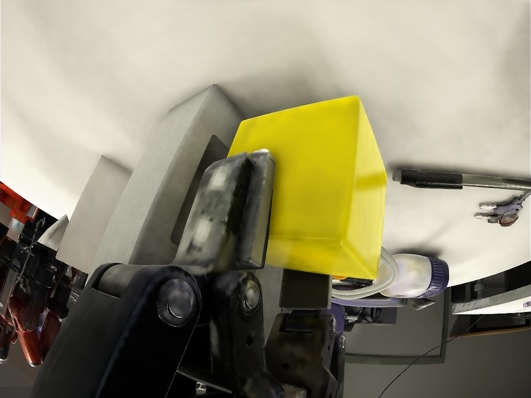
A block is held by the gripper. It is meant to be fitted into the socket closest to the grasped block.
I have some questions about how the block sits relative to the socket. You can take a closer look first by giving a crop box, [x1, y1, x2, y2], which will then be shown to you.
[90, 60, 390, 360]
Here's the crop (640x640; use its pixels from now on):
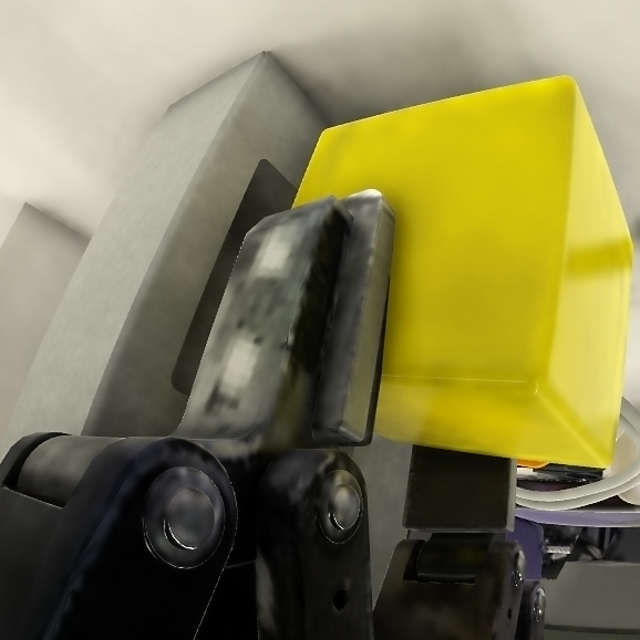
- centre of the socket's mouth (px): (305,323)
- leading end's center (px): (357,295)
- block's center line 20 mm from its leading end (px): (444,294)
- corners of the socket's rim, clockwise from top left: (262,154), (392,284), (348,474), (167,385)
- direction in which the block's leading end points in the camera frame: [-0.80, 0.02, 0.59]
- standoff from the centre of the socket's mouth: 10 mm
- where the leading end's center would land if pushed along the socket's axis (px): (319,301)
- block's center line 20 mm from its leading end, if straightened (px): (445,284)
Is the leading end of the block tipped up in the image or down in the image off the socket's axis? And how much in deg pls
5° up
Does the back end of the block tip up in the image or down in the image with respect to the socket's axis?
down
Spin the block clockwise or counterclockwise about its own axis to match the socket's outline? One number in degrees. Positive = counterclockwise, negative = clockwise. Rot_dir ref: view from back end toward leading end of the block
-4
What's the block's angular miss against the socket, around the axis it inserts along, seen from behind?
4 degrees counterclockwise
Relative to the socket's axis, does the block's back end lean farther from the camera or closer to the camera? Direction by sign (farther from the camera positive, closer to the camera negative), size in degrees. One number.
-2
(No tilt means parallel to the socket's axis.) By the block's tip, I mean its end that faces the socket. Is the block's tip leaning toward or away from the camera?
It's leaning away from the camera.
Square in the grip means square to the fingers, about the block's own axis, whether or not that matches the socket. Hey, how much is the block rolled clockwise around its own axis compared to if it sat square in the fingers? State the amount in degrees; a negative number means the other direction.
-5
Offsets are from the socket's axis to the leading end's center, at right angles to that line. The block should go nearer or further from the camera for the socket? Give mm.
Nearer, 5 mm.
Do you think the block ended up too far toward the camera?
No
